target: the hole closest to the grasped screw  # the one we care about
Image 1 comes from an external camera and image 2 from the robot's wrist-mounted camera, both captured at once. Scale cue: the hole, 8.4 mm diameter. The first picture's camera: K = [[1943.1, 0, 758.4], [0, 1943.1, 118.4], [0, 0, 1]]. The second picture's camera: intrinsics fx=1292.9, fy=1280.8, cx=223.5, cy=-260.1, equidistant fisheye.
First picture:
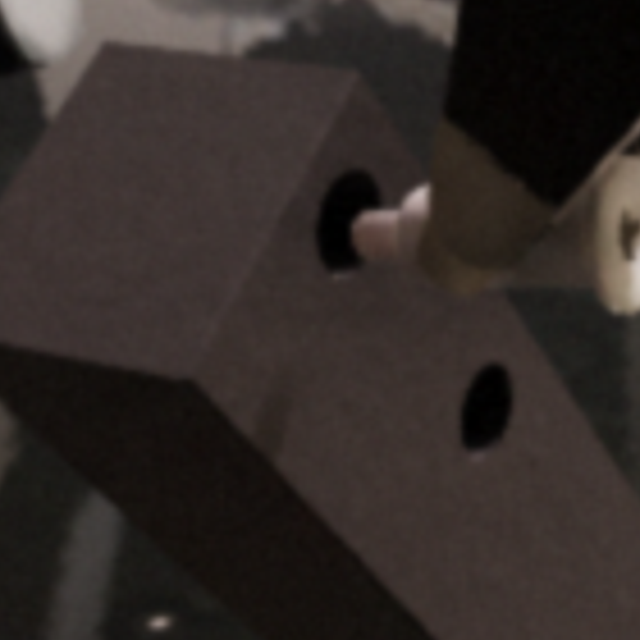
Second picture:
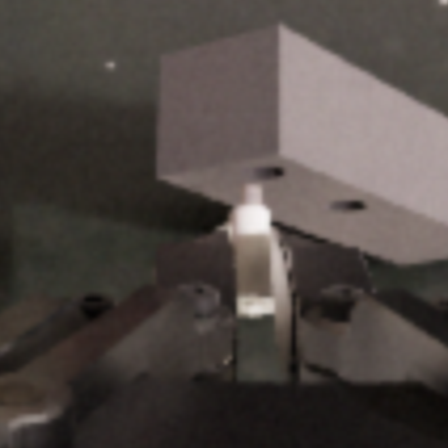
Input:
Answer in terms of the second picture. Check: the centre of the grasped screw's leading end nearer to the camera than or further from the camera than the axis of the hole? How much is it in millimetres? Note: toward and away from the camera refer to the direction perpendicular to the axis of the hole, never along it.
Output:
Nearer, 0.1 mm
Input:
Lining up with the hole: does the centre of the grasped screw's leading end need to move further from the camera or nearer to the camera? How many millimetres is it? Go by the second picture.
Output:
Further, 0.1 mm
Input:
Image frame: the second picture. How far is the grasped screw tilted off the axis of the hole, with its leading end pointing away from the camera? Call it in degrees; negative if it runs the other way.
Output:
8
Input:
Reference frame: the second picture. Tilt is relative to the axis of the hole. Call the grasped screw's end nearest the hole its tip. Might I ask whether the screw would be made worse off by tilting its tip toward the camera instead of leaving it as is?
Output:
No
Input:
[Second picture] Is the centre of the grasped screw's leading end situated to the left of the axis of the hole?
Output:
Yes
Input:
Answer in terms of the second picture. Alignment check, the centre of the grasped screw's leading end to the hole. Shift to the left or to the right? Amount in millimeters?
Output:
Right, 2.1 mm
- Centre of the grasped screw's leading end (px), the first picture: (363, 235)
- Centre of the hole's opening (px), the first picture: (350, 223)
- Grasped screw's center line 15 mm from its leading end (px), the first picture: (534, 235)
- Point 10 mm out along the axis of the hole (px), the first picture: (461, 240)
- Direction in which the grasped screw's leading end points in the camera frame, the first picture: [-0.90, 0.03, 0.43]
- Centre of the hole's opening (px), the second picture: (262, 172)
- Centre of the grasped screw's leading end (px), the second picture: (250, 186)
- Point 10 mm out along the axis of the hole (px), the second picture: (261, 224)
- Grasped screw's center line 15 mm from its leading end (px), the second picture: (250, 262)
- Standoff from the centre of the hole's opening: 2.7 mm
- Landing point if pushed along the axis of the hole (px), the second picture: (250, 172)
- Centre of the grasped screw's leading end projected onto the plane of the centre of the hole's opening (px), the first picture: (333, 231)
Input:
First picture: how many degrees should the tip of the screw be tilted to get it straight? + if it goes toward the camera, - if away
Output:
+3°
